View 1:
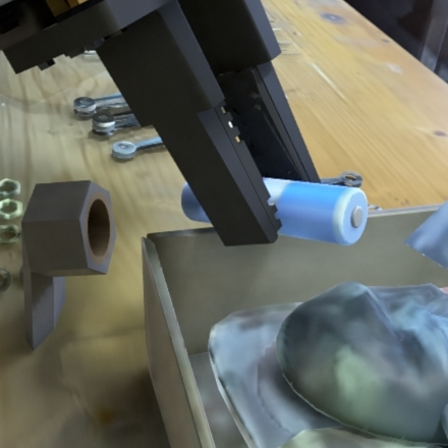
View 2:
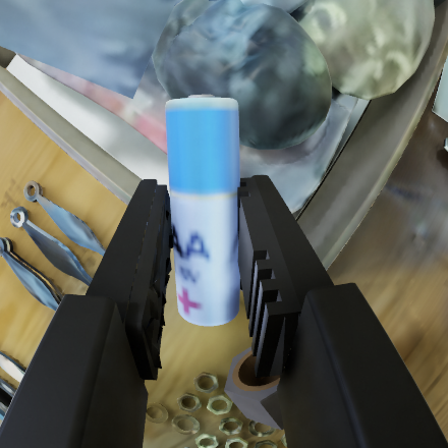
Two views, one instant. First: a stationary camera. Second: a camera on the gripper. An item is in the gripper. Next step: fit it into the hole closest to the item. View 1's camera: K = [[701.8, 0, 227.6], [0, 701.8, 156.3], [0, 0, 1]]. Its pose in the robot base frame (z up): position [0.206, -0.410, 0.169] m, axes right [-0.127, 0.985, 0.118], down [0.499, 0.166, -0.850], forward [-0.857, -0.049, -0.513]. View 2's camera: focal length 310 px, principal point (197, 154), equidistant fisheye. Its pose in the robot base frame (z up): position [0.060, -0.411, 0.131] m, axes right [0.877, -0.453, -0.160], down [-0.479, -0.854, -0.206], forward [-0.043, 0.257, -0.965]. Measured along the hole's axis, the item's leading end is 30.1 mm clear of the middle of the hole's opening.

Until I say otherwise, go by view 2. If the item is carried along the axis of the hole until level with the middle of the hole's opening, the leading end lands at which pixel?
(258, 383)
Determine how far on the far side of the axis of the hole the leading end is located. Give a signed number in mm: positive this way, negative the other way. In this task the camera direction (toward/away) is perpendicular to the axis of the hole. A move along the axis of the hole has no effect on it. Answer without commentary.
-6
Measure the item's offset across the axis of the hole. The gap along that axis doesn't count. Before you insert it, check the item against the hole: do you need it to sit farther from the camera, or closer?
Farther
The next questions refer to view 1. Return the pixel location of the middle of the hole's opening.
(99, 228)
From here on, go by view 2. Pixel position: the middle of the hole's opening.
(265, 364)
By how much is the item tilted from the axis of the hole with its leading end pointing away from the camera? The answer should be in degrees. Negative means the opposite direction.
13
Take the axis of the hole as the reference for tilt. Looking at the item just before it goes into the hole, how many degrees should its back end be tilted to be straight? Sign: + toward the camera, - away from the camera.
-13°
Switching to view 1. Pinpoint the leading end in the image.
(196, 195)
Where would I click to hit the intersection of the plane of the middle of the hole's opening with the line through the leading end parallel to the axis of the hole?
(96, 202)
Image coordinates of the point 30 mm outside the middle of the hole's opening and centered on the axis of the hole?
(198, 222)
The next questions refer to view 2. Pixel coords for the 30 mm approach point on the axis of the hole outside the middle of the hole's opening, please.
(219, 293)
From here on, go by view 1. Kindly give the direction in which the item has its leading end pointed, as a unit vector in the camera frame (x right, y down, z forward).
[-0.80, -0.08, 0.60]
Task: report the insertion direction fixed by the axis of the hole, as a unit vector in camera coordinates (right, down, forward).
[-0.98, 0.07, 0.19]
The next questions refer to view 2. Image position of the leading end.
(208, 311)
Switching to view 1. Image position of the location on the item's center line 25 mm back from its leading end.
(269, 206)
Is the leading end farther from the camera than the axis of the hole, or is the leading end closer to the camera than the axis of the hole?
closer
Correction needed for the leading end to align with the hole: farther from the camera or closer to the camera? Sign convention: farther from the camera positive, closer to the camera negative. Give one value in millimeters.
1
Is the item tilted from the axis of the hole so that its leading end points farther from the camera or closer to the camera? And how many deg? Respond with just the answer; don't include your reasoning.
26° farther
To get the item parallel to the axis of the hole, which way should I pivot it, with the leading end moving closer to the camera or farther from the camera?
closer
